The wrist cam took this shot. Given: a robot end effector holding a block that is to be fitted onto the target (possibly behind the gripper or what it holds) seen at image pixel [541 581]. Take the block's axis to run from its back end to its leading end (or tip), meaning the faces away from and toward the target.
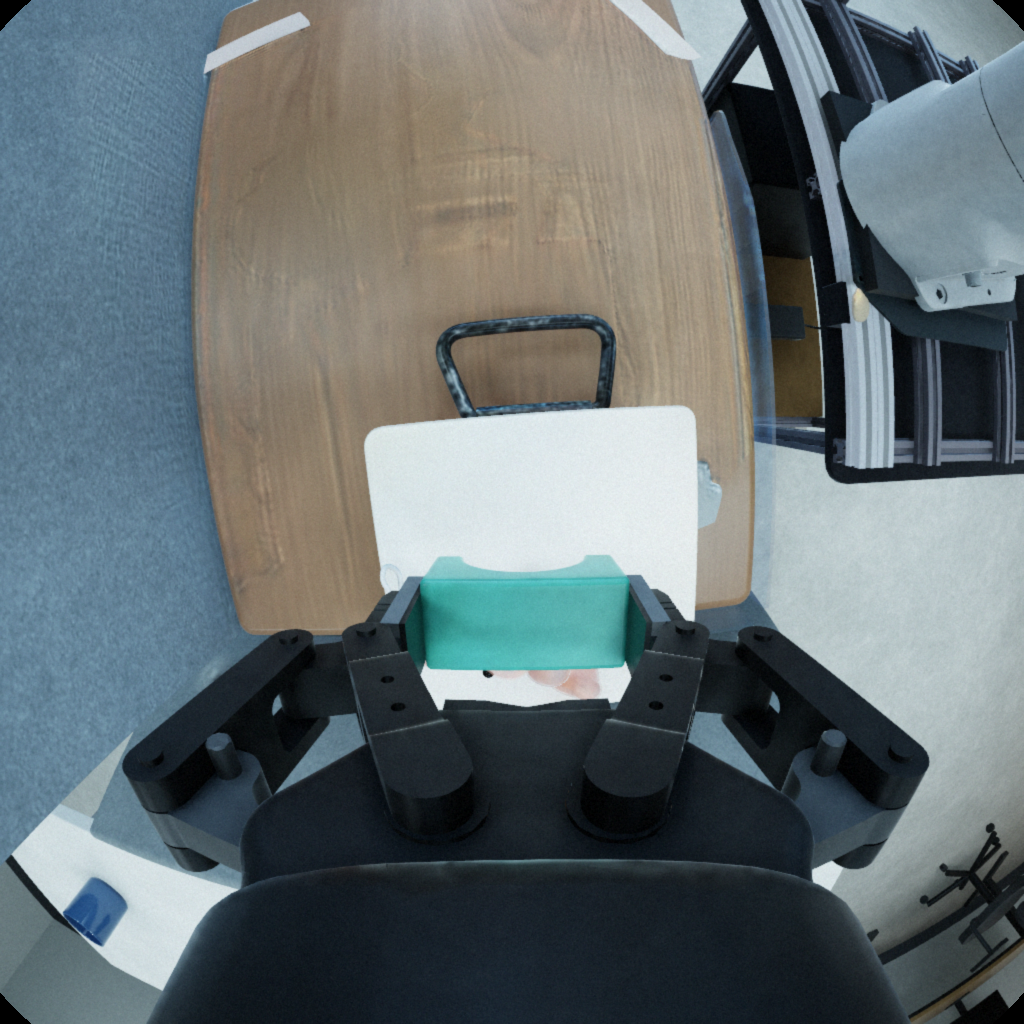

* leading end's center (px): [524, 595]
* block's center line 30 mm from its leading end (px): [525, 628]
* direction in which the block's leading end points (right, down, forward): [0.01, -0.15, 0.99]
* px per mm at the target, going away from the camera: 2.0
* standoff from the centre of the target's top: 51.9 mm
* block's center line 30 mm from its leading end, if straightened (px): [525, 634]
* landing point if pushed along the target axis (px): [523, 551]
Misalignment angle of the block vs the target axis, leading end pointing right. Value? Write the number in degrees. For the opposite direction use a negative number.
0
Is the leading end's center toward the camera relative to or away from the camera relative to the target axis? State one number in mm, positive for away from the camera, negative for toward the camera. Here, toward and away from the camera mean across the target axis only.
-14.7
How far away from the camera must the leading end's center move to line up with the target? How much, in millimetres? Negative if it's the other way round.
14.7
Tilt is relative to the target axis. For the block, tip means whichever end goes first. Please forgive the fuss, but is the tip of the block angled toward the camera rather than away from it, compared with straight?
No
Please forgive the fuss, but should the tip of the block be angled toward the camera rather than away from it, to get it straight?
Yes
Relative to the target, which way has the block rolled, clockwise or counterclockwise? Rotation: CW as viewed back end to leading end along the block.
clockwise
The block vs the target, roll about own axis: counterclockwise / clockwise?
clockwise
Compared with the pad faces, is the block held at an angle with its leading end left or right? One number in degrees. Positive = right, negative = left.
0
